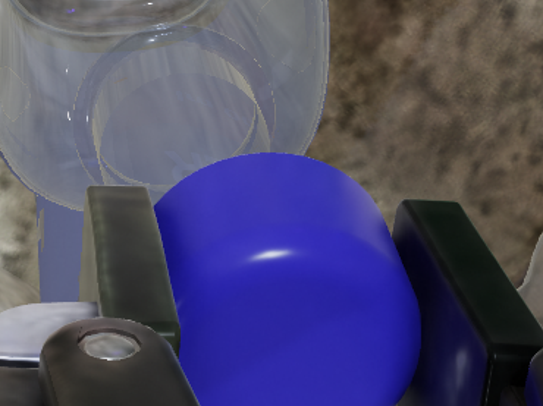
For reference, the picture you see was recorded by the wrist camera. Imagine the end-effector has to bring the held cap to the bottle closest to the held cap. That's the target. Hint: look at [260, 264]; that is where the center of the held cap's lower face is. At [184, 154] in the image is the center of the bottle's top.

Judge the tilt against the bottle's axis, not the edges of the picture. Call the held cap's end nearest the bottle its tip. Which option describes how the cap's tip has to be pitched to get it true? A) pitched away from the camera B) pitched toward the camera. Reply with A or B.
A
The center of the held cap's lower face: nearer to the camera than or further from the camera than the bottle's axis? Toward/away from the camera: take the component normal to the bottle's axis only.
Nearer
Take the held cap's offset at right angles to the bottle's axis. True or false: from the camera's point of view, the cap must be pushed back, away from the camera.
True
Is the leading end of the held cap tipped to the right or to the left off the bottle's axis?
Right
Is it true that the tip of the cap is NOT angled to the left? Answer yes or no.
yes
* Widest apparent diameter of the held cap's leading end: 261 px
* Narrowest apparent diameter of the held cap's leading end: 216 px
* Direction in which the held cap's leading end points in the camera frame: [0.01, -0.45, 0.89]
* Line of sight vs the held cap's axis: 34 deg
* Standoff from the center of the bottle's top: 41.6 mm
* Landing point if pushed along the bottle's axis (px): [213, 137]
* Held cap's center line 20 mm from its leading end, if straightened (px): [291, 348]
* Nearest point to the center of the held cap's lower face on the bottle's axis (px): [224, 285]
